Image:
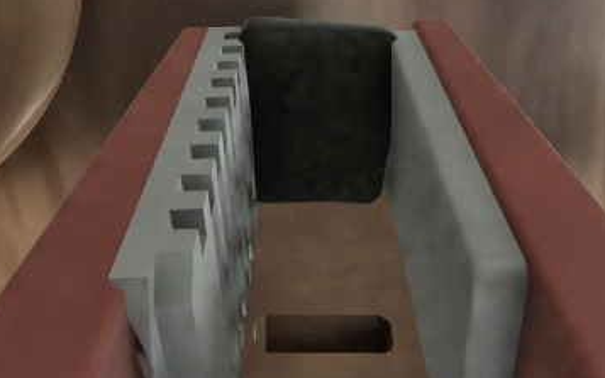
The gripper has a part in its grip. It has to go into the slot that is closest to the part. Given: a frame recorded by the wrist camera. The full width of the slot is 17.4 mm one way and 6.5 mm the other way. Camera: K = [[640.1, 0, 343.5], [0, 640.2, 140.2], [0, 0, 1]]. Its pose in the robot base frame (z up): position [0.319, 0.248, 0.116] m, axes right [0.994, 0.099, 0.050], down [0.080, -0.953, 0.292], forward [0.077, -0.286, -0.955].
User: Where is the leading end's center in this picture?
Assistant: (314, 199)
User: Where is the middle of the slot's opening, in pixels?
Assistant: (323, 333)
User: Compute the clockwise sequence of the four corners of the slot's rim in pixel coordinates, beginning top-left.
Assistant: (255, 314), (389, 315), (395, 353), (251, 353)
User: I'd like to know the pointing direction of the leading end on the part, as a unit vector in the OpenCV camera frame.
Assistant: [-0.07, 0.89, 0.46]
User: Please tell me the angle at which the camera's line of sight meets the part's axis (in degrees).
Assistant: 57°
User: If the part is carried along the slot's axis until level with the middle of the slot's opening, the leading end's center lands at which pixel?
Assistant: (310, 309)
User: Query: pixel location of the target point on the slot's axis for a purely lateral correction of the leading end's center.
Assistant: (329, 221)
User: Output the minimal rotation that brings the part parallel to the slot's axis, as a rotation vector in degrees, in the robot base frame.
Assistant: [1, 0, 1]
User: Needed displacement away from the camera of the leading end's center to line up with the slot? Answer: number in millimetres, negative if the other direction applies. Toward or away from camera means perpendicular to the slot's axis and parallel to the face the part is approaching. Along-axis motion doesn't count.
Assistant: -4.2
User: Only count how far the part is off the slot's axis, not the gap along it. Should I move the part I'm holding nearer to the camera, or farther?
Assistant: I should move it nearer.
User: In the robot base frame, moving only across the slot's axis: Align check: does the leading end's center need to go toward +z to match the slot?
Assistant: Yes
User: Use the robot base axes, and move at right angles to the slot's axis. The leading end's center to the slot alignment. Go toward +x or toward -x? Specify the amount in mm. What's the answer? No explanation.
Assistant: +x, 1.7 mm
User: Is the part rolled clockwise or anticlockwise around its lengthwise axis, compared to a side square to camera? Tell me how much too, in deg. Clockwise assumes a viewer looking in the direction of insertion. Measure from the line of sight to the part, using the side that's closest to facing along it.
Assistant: Anticlockwise, 2°
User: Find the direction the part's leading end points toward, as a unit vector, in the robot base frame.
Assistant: [0.04, -0.98, -0.18]
